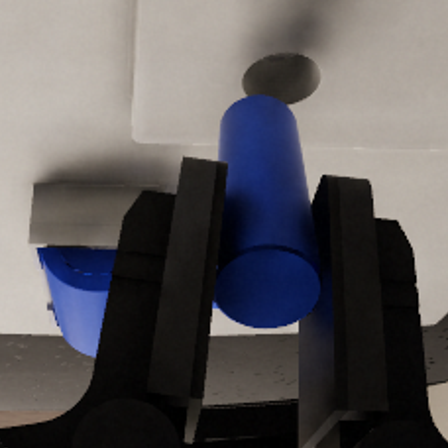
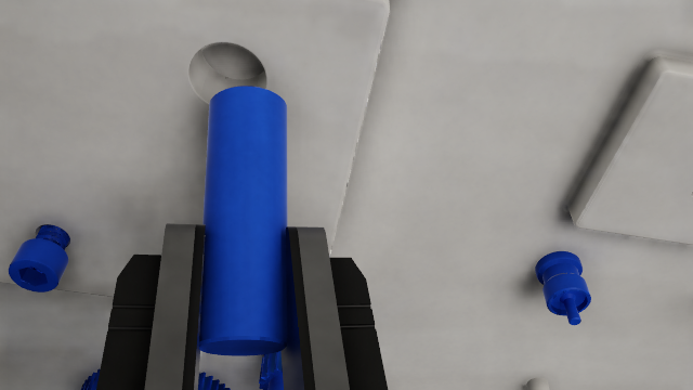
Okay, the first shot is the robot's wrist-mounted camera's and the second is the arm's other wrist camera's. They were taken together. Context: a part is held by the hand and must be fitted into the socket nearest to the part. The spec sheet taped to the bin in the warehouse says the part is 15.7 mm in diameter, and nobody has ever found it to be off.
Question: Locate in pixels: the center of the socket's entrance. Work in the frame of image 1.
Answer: [282, 81]
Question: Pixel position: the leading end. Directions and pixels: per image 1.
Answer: [258, 129]
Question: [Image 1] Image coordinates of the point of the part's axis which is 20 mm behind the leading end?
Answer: [261, 181]
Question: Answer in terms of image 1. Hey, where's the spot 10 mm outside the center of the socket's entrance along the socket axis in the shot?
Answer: [287, 117]
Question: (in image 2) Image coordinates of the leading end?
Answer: [248, 105]
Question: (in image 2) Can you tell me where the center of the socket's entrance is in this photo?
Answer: [227, 78]
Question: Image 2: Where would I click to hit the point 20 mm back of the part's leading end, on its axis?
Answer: [246, 195]
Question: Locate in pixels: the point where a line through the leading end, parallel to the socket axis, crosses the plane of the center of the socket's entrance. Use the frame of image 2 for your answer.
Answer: [255, 76]
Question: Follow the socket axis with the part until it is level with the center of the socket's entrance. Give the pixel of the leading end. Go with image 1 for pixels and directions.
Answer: [253, 85]
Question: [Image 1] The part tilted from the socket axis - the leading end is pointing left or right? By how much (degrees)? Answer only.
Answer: 0.9° right
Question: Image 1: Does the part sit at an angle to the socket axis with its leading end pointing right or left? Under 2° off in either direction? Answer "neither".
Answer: neither
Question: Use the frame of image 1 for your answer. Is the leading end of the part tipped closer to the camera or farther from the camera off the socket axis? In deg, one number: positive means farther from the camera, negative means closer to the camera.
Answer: 25.6
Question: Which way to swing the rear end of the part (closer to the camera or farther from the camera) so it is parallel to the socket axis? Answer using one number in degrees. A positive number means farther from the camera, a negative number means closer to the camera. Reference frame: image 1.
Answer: 25.6
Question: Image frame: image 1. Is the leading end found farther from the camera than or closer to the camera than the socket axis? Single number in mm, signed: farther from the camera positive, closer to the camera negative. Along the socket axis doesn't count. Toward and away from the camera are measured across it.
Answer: 0
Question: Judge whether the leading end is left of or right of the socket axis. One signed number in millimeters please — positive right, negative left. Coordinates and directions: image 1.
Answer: -6
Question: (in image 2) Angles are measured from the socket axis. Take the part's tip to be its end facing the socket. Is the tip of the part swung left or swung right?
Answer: It's swung left.
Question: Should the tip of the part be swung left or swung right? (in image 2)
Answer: It should be swung right.
